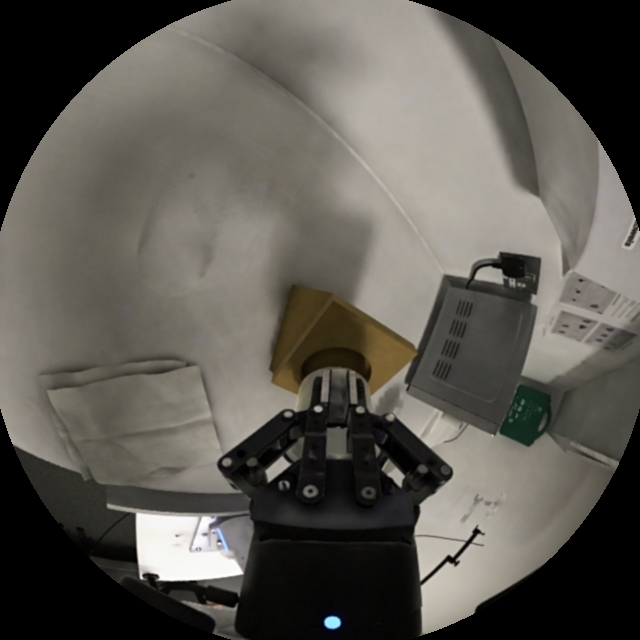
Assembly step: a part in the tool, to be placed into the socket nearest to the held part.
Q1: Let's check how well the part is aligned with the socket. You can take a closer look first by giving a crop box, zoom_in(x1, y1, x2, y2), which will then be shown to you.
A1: zoom_in(260, 330, 420, 490)
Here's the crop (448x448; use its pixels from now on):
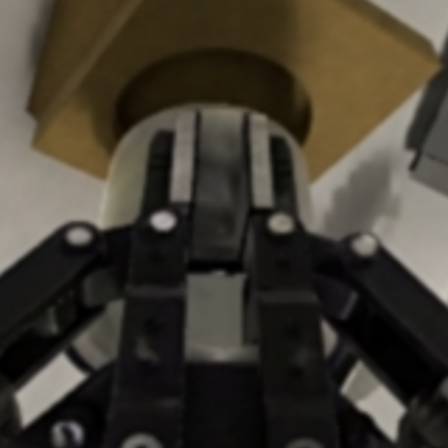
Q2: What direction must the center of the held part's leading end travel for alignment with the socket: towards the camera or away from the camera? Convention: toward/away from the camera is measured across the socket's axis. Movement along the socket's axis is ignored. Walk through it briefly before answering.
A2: Leading end at (208, 174), socket at (212, 126)
Gap along the axis ≈ 9.8 mm
Pushed straight in, it lands at (208, 157)
Its miss has a component of 30.5 px away from the camera
Scale that way ≈ 1.67 px/mm
Offset = 30.5 / 1.67 = 18.3 mm
=> Towards
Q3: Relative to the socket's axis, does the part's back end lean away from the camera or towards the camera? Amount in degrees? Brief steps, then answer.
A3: Leading end at (208, 174)
50 mm back along its center line: (205, 272)
If it were straight, that would be at (211, 279)
The difference has a component of 6.5 px towards the camera
At about 1.44 px/mm, that's 6.5 / 1.44 = 4.5 mm
Its back end leans asin(4.5 / 50) = 5° that way, so its leading end points away from the camera
=> Towards, 5 degrees
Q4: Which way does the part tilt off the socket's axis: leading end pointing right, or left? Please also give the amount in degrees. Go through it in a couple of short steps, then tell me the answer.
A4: Leading end at (208, 174)
50 mm back along its center line: (205, 272)
If it were straight, that would be at (211, 279)
The difference has a component of 6.2 px left
At about 2.86 px/mm, that's 6.2 / 2.86 = 2.2 mm
Its back end leans asin(2.2 / 50) = 3° that way, so its leading end points right
=> Right, 3 degrees
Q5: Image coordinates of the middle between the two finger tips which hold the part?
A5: (218, 138)
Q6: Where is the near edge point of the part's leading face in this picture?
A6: (206, 101)
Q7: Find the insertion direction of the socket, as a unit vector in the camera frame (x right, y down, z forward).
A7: [0.02, -0.52, 0.86]
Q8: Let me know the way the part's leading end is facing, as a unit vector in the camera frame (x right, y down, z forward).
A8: [0.07, -0.44, 0.89]
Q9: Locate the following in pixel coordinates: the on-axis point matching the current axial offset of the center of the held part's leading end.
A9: (213, 144)
